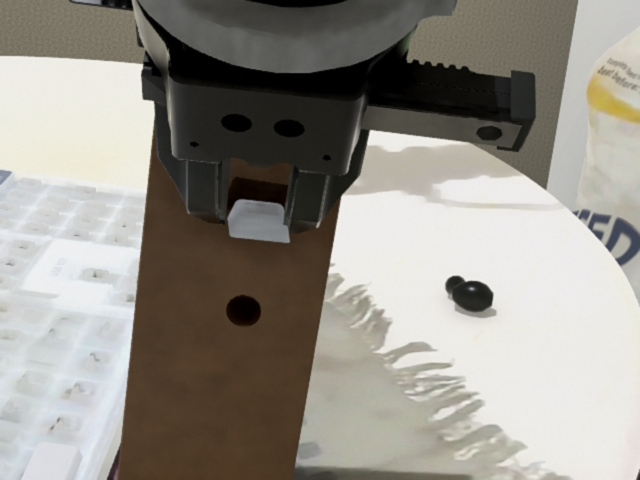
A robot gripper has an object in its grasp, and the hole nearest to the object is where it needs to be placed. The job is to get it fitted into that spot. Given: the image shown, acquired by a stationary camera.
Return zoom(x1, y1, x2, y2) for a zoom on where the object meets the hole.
zoom(190, 140, 320, 270)
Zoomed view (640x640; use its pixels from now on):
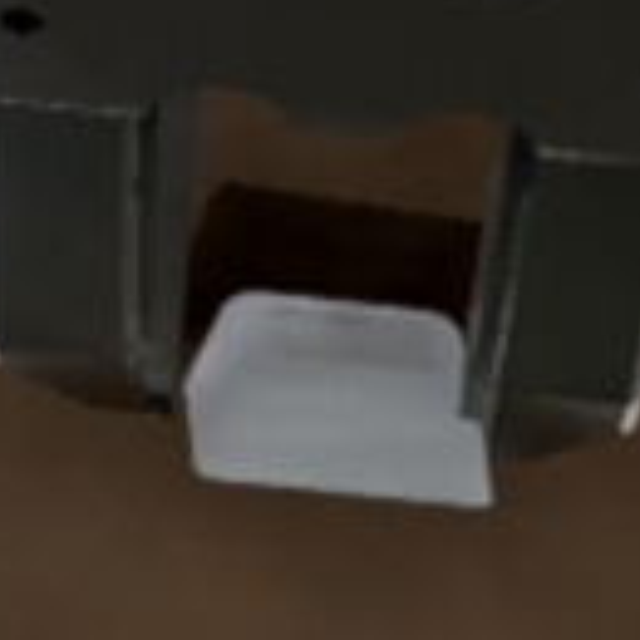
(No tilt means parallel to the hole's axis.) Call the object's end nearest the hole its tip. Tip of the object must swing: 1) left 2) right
2
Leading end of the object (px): (332,346)
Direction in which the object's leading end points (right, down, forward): [-0.12, -0.34, 0.93]
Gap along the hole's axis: 8.3 mm
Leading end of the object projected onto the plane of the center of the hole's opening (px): (344,296)
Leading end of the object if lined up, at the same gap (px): (332,335)
